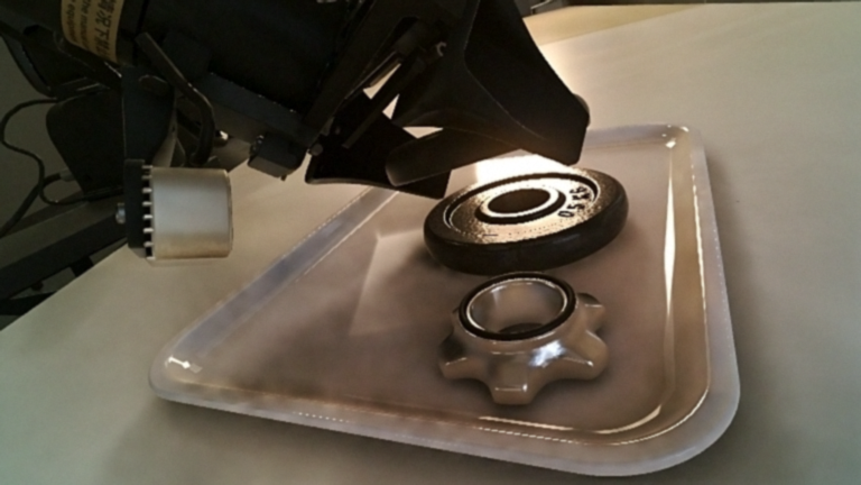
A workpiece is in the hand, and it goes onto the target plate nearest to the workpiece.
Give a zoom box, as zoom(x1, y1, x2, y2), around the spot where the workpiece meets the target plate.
zoom(260, 0, 650, 390)
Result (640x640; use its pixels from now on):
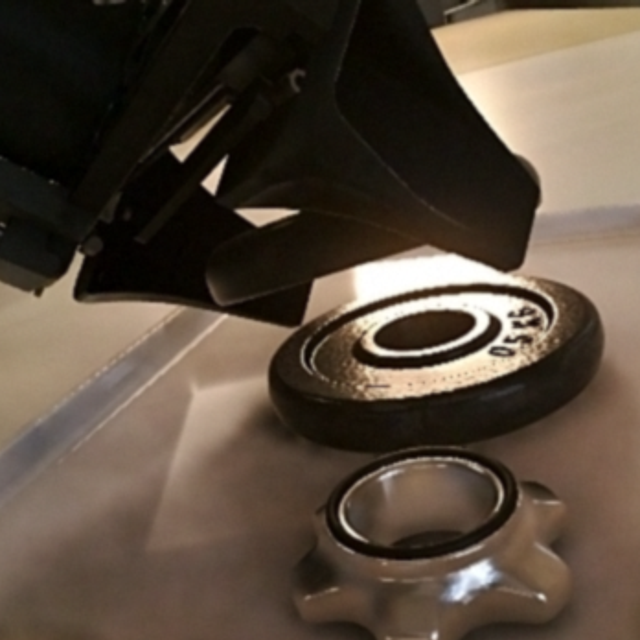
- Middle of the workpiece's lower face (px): [375, 259]
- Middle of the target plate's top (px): [425, 327]
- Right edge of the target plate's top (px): [590, 296]
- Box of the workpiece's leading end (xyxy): [218, 208, 542, 307]
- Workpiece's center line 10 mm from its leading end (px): [365, 224]
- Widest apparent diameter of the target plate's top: 328 px
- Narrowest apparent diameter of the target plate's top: 118 px
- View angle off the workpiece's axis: 89 degrees
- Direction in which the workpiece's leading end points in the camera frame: [0.29, 0.95, 0.14]
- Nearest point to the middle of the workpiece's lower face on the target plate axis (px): [413, 258]
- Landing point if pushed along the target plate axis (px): [388, 326]
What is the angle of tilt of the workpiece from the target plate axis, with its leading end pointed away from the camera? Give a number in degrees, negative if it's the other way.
-15
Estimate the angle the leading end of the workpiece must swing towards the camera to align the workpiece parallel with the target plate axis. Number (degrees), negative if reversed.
-15
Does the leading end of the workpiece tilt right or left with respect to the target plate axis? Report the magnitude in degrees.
Right, 5 degrees
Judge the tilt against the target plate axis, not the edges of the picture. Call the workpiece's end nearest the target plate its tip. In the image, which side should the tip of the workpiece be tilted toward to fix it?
Left
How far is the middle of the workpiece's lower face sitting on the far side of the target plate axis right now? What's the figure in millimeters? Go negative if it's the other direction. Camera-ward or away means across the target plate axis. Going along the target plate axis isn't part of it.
6.5
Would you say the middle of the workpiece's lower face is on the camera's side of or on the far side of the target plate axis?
Far side
